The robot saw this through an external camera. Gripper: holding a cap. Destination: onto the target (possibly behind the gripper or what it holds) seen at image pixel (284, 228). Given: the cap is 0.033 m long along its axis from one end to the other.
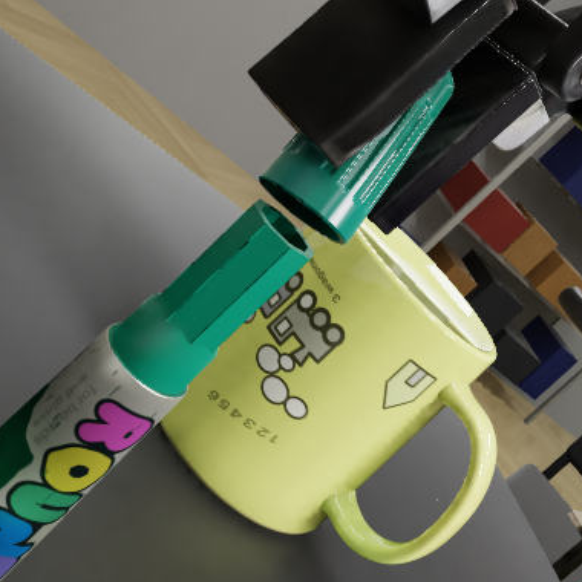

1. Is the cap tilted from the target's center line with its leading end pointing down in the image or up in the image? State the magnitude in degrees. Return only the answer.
down, 8 deg
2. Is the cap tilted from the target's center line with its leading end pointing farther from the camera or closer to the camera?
closer
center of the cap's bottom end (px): [302, 212]
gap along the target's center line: 3.7 mm
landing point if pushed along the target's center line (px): [285, 228]
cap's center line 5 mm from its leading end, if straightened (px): [324, 190]
